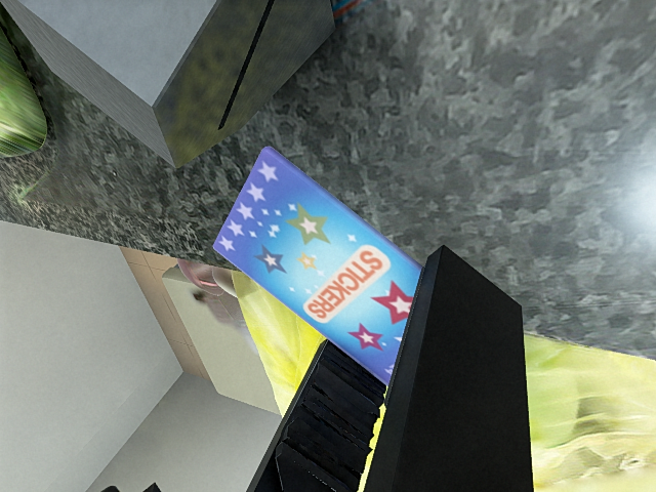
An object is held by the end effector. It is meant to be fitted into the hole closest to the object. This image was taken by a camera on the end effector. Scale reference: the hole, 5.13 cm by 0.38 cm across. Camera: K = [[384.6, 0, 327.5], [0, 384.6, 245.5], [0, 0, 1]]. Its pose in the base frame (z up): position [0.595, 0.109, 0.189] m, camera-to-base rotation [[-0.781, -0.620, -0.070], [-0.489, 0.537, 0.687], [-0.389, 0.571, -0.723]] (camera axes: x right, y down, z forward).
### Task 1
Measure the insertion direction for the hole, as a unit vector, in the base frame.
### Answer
[1.00, 0.00, 0.00]
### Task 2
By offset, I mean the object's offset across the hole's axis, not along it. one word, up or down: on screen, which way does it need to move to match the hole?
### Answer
up
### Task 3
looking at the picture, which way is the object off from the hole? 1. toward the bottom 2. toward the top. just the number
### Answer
1
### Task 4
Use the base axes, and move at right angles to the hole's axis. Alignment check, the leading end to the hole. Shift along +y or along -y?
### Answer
-y
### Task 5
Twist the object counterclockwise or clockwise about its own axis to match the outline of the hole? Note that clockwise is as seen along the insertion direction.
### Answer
Counterclockwise
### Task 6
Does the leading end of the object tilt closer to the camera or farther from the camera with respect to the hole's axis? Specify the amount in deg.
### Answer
Farther, 0.3 deg
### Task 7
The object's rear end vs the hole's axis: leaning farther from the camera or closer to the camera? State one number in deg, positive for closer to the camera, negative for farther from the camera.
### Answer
+0.3
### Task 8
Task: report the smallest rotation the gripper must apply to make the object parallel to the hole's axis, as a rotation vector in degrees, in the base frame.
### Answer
[0, 0, 0]
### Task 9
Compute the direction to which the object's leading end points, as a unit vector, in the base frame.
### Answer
[1.00, 0.00, 0.00]
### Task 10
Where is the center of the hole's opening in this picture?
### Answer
(244, 69)
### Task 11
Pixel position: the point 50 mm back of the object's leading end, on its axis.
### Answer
(357, 297)
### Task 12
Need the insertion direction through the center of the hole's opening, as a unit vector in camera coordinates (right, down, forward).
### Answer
[-0.78, -0.62, -0.07]
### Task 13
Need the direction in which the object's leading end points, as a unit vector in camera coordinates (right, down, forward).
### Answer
[-0.78, -0.62, -0.06]
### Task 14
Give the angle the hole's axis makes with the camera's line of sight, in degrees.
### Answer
69.9 deg
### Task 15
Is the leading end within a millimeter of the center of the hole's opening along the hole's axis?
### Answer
No
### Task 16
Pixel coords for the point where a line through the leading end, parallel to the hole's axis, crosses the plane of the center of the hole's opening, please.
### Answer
(174, 153)
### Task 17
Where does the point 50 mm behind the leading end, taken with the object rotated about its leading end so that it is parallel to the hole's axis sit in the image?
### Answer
(357, 297)
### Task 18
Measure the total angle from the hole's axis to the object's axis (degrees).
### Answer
0.3 deg
